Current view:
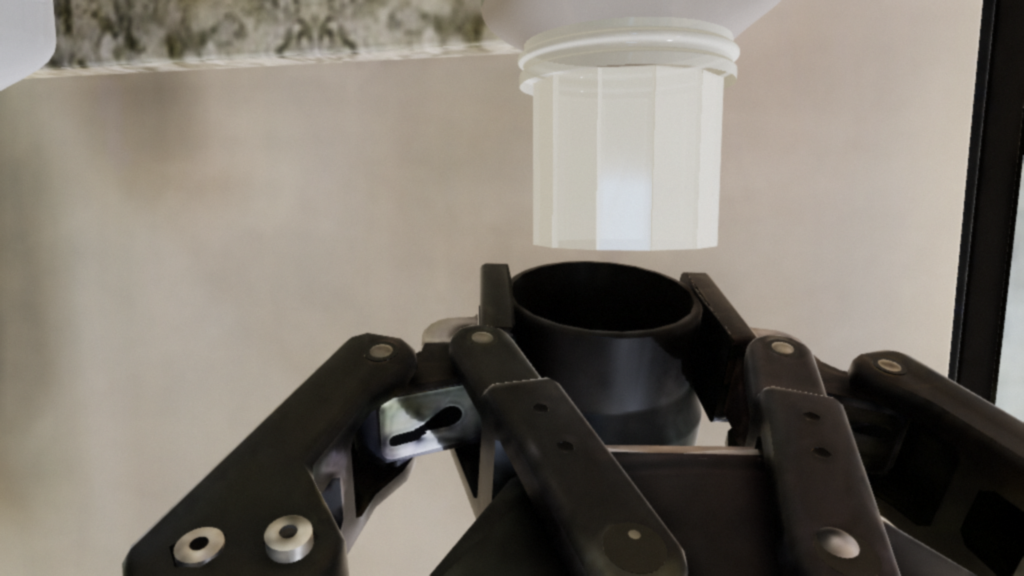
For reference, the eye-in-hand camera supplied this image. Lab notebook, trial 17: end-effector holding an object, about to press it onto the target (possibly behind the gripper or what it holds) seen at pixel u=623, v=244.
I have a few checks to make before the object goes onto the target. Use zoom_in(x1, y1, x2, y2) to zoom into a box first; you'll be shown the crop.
zoom_in(410, 110, 810, 510)
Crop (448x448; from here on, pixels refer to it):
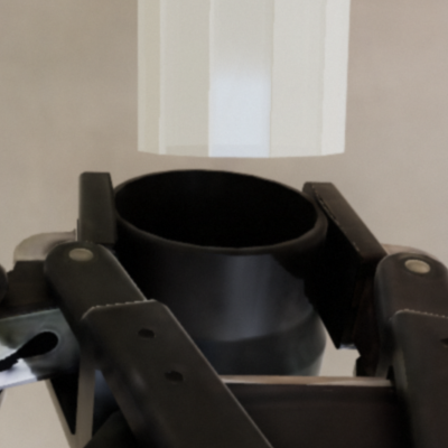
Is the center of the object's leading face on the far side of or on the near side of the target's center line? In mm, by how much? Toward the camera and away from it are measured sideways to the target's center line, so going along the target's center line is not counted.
Hard to tell from this view: probably between 5.0 mm to the near side and 10.0 mm to the far side. A closer look or another angle would help.
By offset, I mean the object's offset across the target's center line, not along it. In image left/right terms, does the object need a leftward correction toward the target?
No
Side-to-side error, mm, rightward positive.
-4.8 mm
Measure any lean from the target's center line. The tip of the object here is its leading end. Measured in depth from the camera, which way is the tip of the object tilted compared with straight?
Toward the camera
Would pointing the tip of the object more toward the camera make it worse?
Yes
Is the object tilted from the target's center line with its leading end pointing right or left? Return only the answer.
Right
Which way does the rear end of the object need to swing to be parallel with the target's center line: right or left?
Right
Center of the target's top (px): x=238, y=150
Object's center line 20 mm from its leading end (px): x=207, y=286
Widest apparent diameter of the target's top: 204 px
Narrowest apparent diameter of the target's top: 13 px
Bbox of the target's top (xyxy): [138, 144, 342, 157]
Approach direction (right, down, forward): [0.00, -0.99, -0.13]
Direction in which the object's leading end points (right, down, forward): [0.02, -0.93, -0.37]
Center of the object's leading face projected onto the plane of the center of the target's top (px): x=215, y=149
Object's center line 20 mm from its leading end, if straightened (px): x=212, y=295
